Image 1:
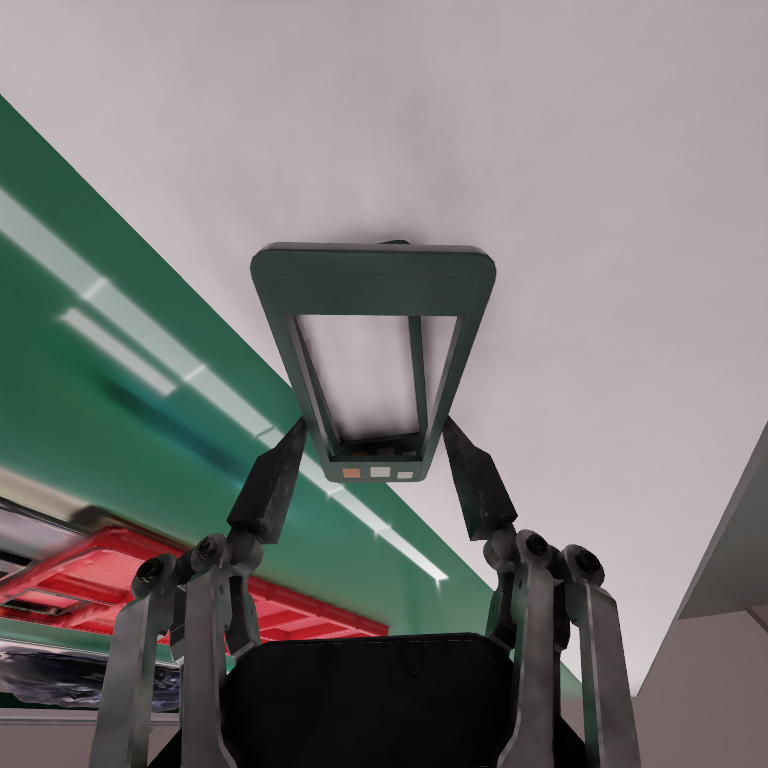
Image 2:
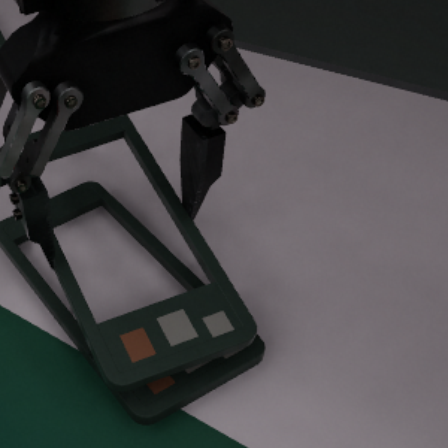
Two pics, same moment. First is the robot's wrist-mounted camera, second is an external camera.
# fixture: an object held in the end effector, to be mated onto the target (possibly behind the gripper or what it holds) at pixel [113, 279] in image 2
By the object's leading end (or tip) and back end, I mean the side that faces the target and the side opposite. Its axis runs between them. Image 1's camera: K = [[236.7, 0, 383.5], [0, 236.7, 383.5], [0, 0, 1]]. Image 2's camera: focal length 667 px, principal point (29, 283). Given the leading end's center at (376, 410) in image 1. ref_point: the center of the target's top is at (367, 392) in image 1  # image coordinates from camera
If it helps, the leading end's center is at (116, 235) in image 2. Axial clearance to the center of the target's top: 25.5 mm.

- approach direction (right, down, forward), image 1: [-0.02, -0.56, 0.83]
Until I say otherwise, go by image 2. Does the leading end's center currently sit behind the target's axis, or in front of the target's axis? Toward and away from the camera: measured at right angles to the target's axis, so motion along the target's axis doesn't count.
behind
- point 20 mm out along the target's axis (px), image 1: (366, 412)
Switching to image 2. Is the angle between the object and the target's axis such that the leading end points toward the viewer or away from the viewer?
away
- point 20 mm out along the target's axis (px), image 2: (111, 253)
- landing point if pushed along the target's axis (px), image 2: (118, 268)
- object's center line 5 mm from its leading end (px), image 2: (117, 230)
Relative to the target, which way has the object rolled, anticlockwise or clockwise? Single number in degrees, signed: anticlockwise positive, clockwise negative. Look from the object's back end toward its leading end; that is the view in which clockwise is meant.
-10
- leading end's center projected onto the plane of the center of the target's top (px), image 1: (376, 384)
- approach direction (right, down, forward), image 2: [0.14, 0.67, 0.73]
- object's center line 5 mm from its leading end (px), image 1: (375, 417)
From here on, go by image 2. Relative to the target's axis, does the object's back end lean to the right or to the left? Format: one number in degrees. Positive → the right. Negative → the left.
+4
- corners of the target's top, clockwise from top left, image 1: (254, 264), (416, 235), (431, 464), (341, 475)
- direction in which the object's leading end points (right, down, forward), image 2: [0.08, 0.52, 0.85]
